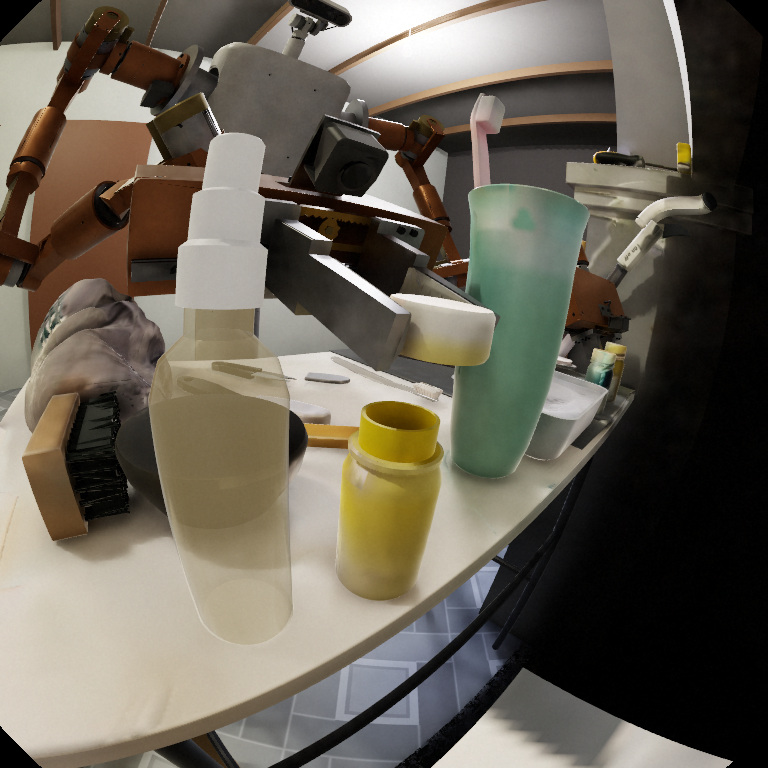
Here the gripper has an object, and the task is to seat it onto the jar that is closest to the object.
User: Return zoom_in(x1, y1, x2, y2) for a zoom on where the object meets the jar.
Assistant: zoom_in(270, 220, 540, 490)
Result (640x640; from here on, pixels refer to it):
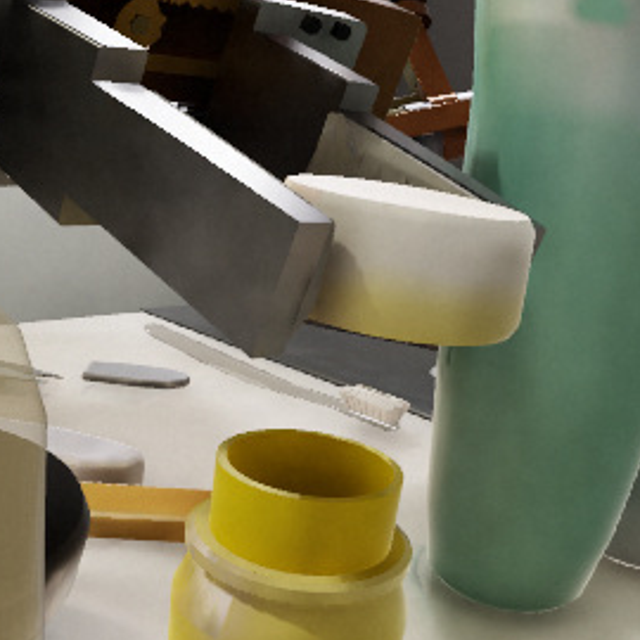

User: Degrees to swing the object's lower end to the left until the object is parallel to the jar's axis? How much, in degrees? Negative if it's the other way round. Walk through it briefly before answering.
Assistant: Lower end at (390, 307)
10 mm back along its center line: (404, 227)
If it were straight, that would be at (402, 226)
The difference has a component of 1.3 px to the right
At about 8.36 px/mm, that's 1.3 / 8.36 = 0.2 mm
Its top leans asin(0.2 / 10) = 1° that way, so its lower end points to the left
Final answer: -1

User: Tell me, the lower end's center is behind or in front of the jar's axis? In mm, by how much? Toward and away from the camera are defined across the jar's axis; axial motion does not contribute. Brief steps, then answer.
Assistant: Lower end at (390, 307), jar at (310, 462)
Gap along the axis ≈ 23.7 mm
Pushed straight on, it lands at (361, 486)
Its miss has a component of 16.8 px toward the viewer
Scale that way ≈ 2.79 px/mm
Offset = 16.8 / 2.79 = 6.0 mm
Final answer: in front, 6.0 mm
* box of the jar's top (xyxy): [216, 428, 403, 502]
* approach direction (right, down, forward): [-0.12, 0.95, 0.29]
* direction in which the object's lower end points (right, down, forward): [-0.13, 0.94, 0.33]
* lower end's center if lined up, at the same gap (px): (335, 291)
